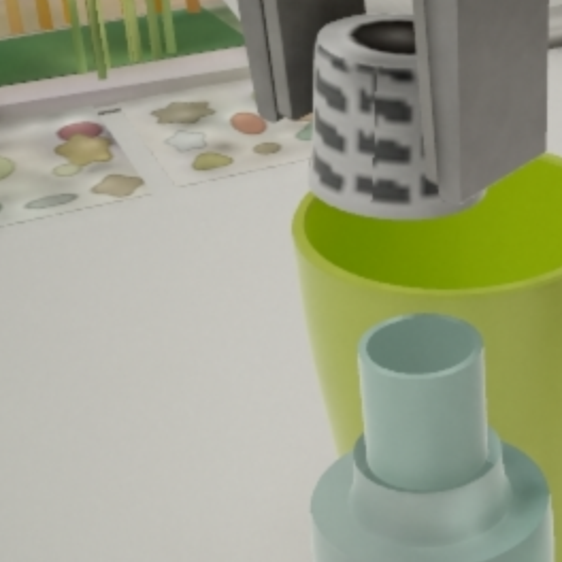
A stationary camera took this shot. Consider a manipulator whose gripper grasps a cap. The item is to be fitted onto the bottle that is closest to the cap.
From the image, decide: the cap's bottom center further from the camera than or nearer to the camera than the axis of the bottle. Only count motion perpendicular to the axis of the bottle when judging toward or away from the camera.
further
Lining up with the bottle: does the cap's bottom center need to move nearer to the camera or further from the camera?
nearer
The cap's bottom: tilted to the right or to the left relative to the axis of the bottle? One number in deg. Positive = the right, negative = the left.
-5
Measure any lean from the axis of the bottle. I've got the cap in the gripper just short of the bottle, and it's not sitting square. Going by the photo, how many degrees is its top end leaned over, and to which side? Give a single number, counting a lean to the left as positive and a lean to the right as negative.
-5°
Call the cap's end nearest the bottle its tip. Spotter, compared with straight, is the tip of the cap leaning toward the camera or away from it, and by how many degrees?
Toward the camera, 3°
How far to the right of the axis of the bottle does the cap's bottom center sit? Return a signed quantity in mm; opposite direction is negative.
-1.9
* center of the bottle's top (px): (420, 345)
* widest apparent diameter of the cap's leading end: 179 px
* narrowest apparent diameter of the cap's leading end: 70 px
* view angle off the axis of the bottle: 59 degrees
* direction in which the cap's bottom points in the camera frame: [-0.07, 0.87, 0.50]
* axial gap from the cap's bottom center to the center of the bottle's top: 25.7 mm
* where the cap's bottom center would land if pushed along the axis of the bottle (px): (407, 326)
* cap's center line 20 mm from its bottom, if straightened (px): (389, 60)
